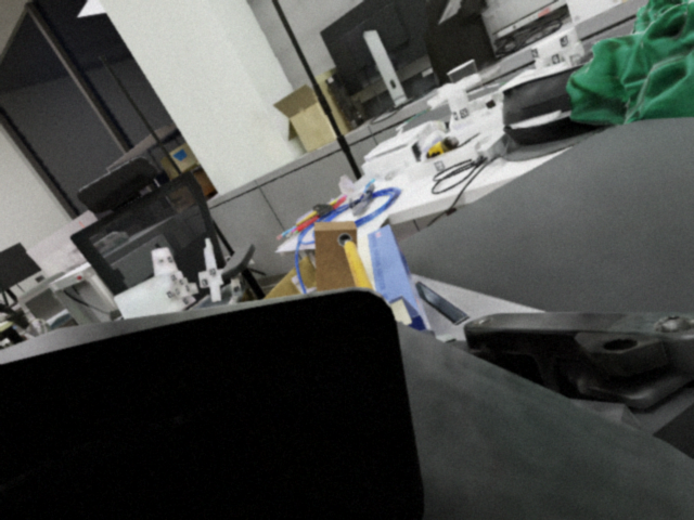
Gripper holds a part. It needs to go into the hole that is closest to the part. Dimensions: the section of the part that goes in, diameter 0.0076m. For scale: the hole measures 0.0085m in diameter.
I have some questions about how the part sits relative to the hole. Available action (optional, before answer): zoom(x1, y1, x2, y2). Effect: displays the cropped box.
zoom(300, 170, 410, 280)
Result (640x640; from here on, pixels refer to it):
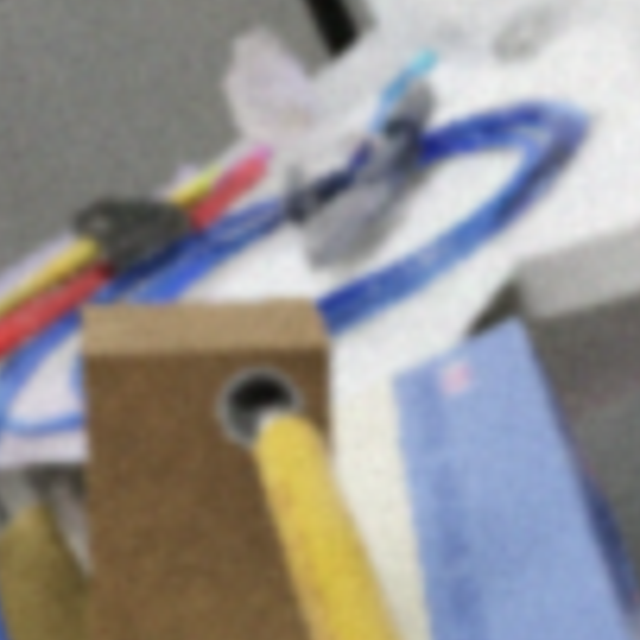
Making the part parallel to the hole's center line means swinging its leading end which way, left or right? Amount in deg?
1 degree right
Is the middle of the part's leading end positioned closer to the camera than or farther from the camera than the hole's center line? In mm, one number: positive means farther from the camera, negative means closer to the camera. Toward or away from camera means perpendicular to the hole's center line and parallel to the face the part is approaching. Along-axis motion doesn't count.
-2.0
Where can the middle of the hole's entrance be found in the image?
(259, 408)
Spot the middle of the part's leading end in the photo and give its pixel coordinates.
(280, 425)
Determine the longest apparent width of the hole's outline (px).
68
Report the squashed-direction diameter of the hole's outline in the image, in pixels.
66
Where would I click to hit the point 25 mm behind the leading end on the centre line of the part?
(299, 479)
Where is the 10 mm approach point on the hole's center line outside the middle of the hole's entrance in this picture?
(265, 429)
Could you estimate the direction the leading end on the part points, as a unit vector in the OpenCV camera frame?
[-0.08, -0.27, 0.96]
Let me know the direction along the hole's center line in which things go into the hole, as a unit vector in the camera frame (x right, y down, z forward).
[-0.07, -0.30, 0.95]
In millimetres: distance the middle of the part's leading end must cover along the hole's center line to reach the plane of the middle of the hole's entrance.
Unclear at this size: probably 10 to 44 mm. A closer look would settle it.
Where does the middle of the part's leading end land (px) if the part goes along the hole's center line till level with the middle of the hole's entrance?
(270, 389)
